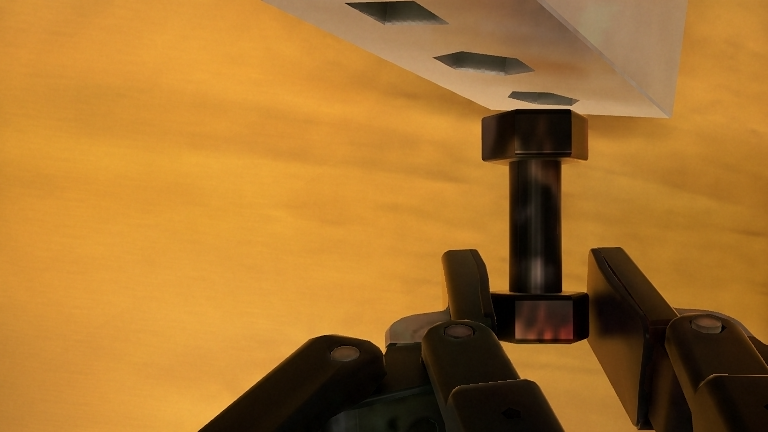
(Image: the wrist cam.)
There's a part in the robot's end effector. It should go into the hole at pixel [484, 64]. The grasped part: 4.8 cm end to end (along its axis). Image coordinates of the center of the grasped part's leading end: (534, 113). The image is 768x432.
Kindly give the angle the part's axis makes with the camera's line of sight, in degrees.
81
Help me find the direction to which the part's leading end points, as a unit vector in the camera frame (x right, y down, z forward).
[0.00, -1.00, 0.03]
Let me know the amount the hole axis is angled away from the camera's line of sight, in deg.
78
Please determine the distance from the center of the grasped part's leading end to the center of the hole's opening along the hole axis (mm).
10.6
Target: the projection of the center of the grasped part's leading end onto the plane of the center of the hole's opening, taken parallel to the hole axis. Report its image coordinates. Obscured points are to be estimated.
(541, 64)
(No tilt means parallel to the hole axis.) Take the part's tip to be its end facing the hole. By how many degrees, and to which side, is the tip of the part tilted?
8° to the left
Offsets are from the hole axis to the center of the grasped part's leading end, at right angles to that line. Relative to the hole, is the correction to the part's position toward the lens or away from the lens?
Away from the lens
